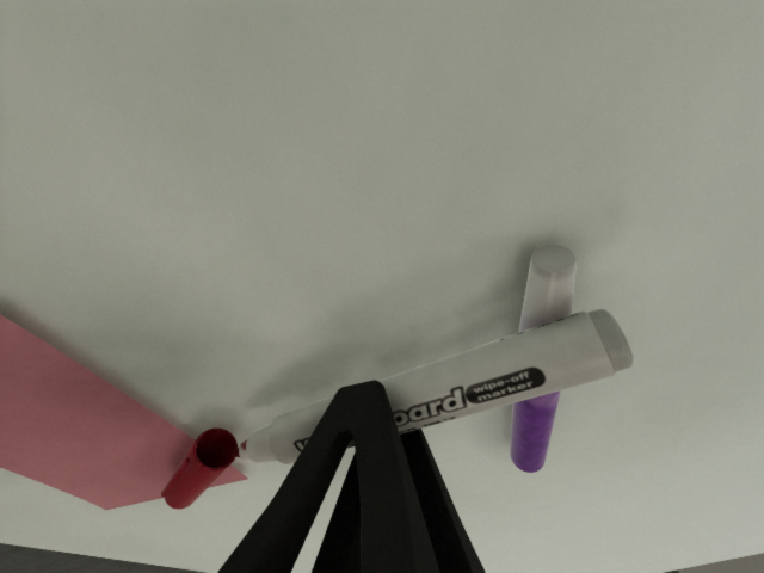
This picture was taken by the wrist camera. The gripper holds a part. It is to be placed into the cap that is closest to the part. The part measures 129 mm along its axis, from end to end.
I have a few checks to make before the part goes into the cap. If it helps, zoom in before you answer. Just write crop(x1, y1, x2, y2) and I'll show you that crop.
crop(170, 380, 320, 530)
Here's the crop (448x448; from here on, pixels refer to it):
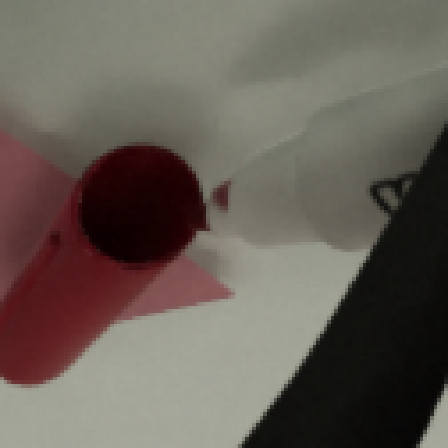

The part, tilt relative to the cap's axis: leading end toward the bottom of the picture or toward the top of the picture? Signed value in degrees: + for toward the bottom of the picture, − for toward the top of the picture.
-2

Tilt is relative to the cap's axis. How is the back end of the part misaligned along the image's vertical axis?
Tilted down

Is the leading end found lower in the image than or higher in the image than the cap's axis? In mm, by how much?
2 mm lower

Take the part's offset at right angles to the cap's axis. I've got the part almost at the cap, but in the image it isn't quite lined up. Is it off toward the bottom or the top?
bottom

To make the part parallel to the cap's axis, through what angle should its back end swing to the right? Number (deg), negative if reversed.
-24

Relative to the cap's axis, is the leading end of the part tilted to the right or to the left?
left

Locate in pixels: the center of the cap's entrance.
[140, 204]

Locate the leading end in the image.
[188, 222]

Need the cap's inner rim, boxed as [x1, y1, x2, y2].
[79, 149, 196, 262]

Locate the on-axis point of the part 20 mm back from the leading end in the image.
[312, 185]

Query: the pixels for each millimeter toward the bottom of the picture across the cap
8.4

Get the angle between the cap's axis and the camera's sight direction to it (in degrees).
27

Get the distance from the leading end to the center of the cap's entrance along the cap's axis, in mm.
4

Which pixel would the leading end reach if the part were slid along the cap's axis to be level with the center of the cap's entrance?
[176, 235]

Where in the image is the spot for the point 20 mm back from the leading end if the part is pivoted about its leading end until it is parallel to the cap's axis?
[253, 149]
